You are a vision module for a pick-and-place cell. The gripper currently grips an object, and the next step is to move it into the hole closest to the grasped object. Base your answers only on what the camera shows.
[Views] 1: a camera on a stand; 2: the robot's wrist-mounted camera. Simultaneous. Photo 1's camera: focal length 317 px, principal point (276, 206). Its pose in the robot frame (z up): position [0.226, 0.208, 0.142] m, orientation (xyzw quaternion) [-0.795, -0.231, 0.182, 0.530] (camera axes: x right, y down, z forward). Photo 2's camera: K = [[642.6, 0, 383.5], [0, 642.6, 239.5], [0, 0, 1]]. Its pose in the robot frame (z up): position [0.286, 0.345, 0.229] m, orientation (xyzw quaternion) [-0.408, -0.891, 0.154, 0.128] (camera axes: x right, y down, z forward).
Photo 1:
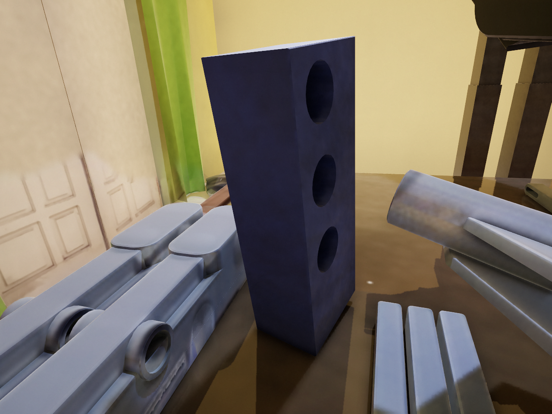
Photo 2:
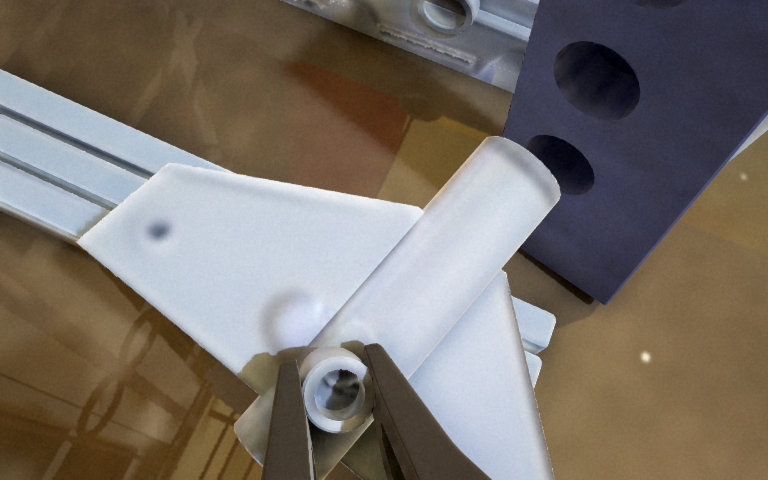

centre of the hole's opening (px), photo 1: (324, 180)
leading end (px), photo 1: (398, 196)
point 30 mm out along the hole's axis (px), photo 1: (392, 190)
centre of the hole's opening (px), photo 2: (595, 82)
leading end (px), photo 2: (522, 168)
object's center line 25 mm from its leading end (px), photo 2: (456, 245)
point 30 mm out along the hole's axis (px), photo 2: (530, 157)
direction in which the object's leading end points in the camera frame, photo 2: [0.65, -0.74, 0.14]
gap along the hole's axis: 32.4 mm
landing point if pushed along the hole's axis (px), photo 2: (592, 87)
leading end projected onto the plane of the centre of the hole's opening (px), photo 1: (325, 184)
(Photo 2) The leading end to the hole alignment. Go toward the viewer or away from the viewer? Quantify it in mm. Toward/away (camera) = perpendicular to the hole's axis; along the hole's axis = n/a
toward, 1.9 mm
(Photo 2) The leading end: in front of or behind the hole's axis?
behind
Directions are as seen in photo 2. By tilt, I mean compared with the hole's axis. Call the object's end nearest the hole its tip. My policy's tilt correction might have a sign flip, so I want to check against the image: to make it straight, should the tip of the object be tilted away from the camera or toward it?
The tip should be tilted away from the camera.
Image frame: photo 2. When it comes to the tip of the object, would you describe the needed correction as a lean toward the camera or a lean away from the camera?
Away
